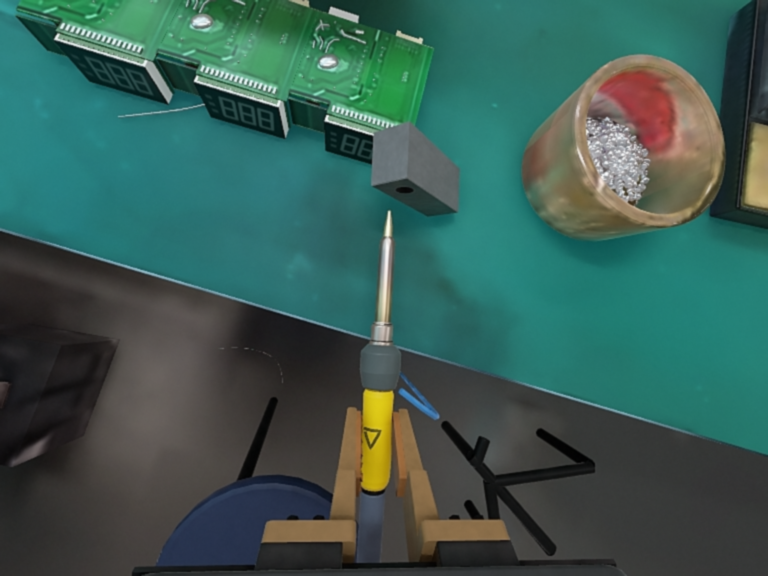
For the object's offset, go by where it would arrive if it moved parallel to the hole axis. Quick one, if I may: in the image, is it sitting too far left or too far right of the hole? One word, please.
left
